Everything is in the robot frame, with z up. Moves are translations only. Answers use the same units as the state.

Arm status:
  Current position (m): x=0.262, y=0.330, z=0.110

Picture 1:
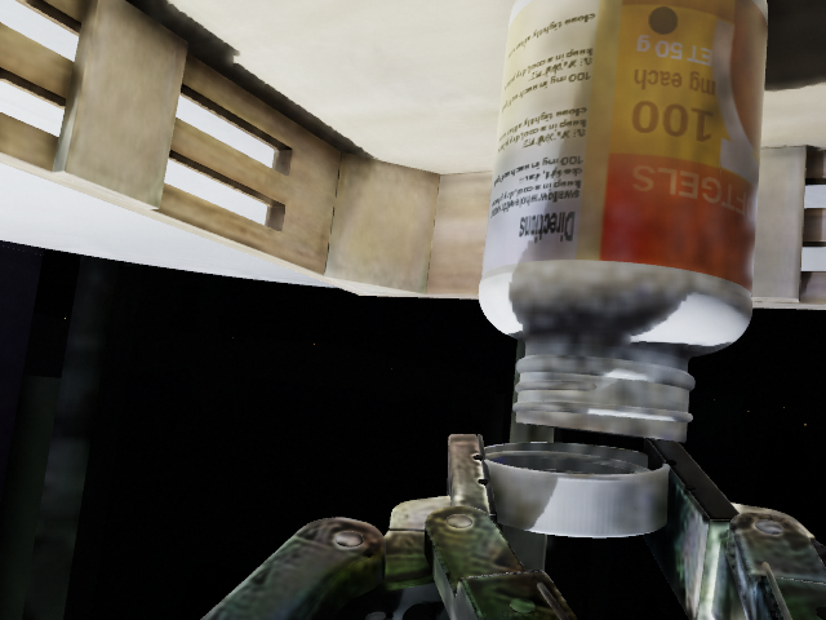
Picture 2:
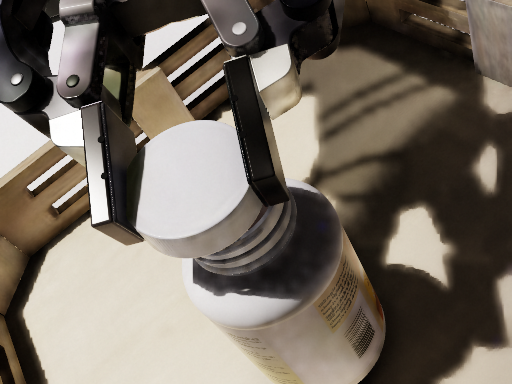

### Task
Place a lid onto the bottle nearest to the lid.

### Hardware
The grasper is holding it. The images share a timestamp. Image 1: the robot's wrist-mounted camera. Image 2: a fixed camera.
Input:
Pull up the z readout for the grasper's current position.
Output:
0.110 m

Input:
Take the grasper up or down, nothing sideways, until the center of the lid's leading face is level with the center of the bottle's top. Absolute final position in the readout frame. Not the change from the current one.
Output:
x=0.262, y=0.330, z=0.104

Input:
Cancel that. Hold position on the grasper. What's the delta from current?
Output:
x=0.000, y=0.000, z=0.000
